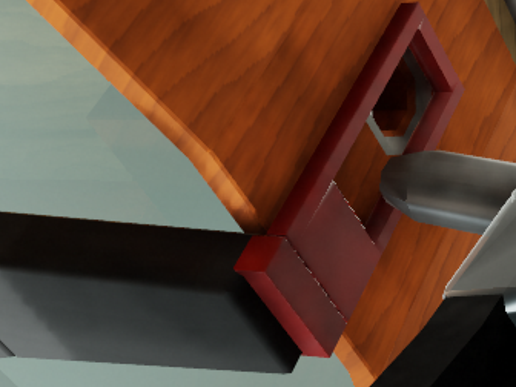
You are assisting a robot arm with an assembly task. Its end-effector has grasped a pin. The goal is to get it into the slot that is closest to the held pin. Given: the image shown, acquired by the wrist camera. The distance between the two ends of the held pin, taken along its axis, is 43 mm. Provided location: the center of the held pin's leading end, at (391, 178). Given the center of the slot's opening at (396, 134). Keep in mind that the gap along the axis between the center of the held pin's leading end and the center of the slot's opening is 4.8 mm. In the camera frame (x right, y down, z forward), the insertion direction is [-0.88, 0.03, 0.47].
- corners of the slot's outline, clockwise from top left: (417, 36), (448, 93), (375, 238), (337, 181)
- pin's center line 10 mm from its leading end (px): (464, 192)
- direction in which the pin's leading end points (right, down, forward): [-0.87, -0.12, 0.48]
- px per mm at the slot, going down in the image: 8.1
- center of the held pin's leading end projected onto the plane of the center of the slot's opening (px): (358, 178)

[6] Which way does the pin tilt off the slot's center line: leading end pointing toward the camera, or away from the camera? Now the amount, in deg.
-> 0°

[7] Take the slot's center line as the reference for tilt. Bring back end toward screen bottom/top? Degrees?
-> Toward screen top, 9°

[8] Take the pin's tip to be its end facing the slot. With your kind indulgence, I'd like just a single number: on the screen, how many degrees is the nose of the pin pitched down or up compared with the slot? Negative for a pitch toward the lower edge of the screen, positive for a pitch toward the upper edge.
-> +9°

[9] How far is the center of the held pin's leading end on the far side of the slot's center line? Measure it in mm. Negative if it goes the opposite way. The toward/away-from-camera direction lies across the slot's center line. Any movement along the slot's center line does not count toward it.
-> -8
